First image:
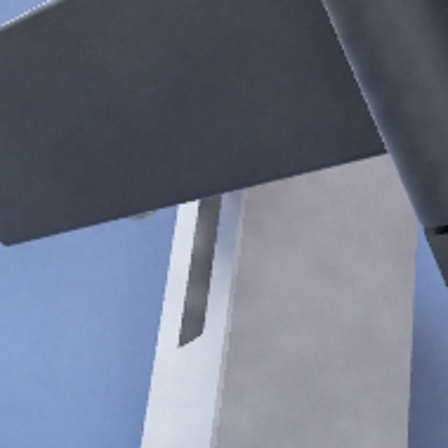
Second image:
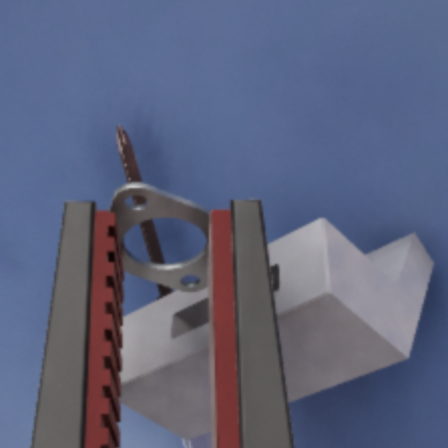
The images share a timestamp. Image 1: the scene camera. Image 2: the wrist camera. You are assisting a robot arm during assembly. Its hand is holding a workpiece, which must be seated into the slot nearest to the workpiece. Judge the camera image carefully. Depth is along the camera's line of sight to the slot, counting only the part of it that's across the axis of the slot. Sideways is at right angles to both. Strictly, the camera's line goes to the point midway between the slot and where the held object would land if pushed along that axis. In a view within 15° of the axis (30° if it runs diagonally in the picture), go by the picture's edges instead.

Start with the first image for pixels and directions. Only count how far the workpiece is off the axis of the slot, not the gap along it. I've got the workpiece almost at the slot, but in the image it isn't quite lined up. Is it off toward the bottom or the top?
top
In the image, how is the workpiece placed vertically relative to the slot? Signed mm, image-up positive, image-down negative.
+1.8 mm
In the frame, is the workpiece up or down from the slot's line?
It's up from the line in the frame.
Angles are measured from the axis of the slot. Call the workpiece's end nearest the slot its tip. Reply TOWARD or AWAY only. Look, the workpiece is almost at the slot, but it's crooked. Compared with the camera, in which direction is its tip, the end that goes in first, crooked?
TOWARD
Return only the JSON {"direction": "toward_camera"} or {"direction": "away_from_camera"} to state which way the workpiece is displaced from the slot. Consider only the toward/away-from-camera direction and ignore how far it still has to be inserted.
{"direction": "toward_camera"}
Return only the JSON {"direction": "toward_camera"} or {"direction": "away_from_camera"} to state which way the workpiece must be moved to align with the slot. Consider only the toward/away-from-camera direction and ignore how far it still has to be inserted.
{"direction": "away_from_camera"}
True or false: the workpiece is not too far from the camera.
True
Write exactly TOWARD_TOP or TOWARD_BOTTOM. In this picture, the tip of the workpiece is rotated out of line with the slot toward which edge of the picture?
TOWARD_BOTTOM
